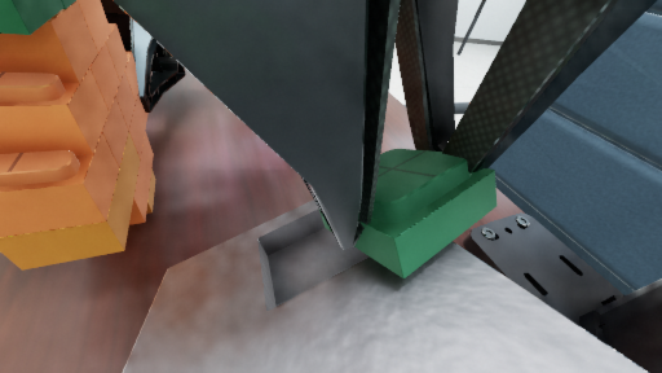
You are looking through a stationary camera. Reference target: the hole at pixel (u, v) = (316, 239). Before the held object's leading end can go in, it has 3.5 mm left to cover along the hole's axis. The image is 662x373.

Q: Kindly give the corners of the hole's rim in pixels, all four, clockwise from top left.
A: (257, 238), (346, 195), (397, 241), (266, 311)
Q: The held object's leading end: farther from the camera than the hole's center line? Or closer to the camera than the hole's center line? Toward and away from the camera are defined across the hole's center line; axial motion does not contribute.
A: Closer
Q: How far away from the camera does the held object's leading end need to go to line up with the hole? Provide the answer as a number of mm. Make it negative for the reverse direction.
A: 9.4
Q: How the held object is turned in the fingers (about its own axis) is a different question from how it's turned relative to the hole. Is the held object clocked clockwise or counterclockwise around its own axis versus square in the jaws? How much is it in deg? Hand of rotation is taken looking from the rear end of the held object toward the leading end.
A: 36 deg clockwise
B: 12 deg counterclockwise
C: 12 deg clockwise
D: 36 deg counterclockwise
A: B
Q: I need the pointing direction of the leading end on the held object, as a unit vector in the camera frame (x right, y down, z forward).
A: [0.28, 0.89, 0.35]
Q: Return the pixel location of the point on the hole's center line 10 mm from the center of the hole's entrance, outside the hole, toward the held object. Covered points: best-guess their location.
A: (304, 212)
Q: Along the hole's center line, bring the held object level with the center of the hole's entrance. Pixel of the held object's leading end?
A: (405, 228)
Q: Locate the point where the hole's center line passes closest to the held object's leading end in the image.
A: (311, 230)
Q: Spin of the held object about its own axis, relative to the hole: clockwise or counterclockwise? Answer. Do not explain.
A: Counterclockwise
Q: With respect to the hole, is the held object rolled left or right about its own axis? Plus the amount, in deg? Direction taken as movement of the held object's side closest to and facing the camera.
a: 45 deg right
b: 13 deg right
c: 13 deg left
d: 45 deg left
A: b
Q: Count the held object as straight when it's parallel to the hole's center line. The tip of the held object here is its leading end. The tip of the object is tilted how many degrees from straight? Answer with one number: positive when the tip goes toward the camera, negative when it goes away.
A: +3°
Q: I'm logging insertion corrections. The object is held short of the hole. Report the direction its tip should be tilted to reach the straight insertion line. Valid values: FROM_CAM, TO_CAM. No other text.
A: FROM_CAM
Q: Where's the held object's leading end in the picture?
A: (402, 217)
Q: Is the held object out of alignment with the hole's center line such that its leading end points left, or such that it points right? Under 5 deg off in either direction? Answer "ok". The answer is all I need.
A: ok
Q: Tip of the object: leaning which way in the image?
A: Left
